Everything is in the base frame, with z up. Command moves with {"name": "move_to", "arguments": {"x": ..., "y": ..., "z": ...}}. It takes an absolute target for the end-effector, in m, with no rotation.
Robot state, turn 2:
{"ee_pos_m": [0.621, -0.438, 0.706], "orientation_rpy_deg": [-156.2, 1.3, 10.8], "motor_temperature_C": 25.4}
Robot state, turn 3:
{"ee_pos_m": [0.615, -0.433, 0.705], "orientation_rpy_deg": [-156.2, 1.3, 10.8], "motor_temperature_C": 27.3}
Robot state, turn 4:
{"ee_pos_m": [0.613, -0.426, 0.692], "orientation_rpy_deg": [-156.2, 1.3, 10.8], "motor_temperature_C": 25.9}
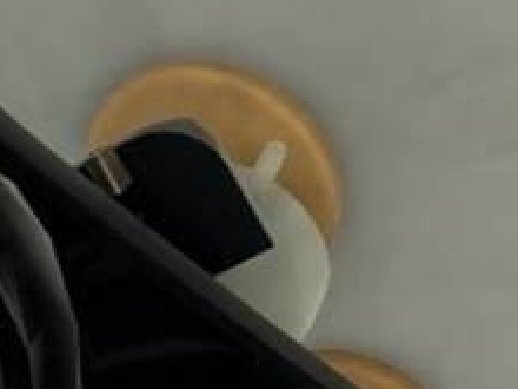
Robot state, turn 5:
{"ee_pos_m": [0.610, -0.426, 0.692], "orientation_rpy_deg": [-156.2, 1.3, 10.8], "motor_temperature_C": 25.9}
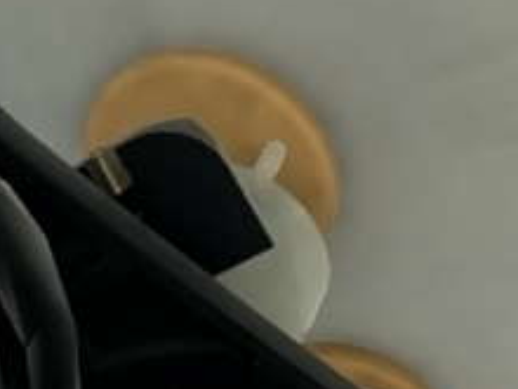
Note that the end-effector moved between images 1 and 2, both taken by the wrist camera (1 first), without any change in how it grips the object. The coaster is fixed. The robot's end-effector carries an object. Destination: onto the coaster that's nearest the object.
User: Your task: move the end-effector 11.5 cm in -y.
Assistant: {"name": "move_to", "arguments": {"x": 0.610, "y": -0.541, "z": 0.692}}
